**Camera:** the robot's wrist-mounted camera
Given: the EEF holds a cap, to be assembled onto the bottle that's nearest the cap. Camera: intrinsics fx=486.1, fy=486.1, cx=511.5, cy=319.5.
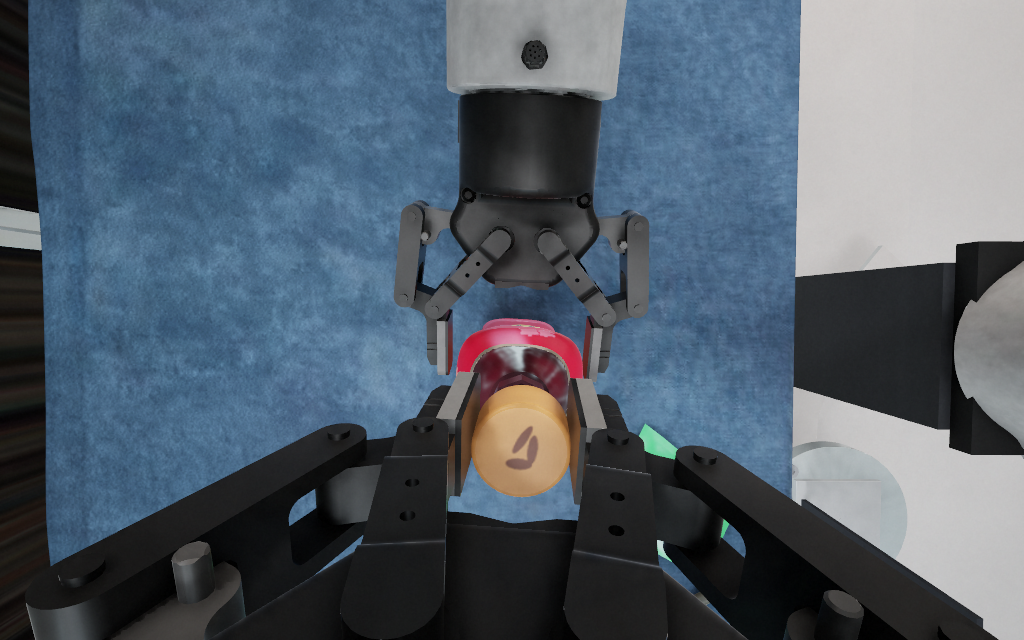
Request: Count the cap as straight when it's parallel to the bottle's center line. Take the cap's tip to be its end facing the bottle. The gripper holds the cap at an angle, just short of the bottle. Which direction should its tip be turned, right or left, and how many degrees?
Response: Left, 2.0 degrees
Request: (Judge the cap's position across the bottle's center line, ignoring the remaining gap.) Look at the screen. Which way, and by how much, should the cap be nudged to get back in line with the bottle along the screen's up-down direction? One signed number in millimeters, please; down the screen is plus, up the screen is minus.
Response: +0.6 mm
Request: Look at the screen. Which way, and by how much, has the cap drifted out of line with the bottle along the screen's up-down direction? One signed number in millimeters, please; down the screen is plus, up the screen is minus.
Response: -0.6 mm
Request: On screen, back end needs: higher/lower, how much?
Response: Higher, 7.3°
